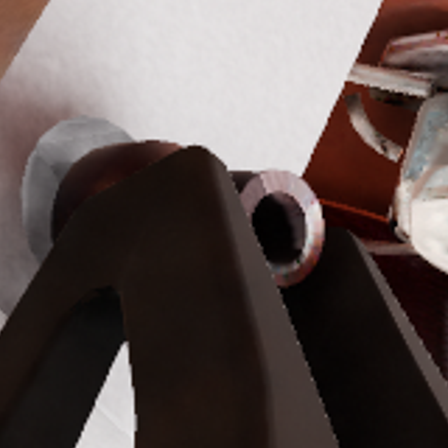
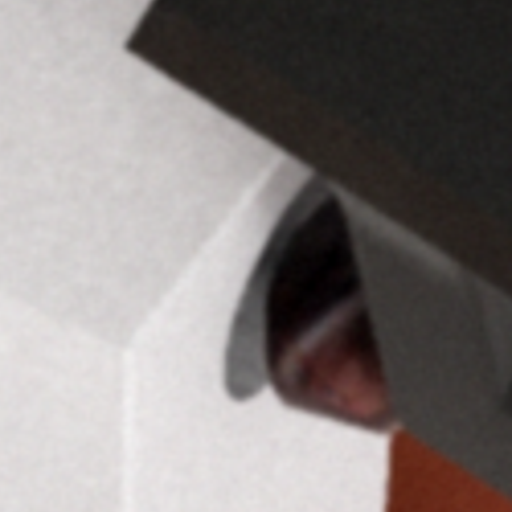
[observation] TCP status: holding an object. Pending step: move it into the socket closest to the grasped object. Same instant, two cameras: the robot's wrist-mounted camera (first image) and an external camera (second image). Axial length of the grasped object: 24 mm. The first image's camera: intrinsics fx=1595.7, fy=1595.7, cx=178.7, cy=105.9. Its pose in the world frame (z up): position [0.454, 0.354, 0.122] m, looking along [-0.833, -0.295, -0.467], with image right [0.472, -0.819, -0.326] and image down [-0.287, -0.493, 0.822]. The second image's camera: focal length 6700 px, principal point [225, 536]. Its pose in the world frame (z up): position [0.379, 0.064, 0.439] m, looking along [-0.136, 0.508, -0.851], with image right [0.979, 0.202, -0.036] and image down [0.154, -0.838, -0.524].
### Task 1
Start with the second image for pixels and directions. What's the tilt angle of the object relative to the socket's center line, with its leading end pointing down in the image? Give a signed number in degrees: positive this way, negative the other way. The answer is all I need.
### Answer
+7
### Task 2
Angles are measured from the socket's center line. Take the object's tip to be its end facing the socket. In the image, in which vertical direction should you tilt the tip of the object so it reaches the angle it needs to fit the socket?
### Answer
Up
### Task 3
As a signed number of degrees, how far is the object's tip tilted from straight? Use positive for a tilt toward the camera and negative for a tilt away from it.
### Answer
-5°
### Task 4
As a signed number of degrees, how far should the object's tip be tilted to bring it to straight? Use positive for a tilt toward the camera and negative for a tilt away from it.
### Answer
+5°
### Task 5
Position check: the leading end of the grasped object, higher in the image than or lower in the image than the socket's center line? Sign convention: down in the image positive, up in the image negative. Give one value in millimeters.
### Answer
+0.5
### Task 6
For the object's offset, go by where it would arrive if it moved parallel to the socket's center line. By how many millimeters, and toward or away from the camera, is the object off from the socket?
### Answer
1.6 mm toward the camera.
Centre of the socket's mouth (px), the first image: [96, 212]
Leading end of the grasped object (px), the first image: [113, 228]
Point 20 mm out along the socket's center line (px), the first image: [251, 196]
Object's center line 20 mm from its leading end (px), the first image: [250, 232]
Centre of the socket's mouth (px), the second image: [294, 275]
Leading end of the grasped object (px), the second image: [307, 289]
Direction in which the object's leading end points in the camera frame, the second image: [-0.88, -0.29, 0.37]
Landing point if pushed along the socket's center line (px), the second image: [285, 278]
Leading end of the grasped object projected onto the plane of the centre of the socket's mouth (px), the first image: [100, 229]
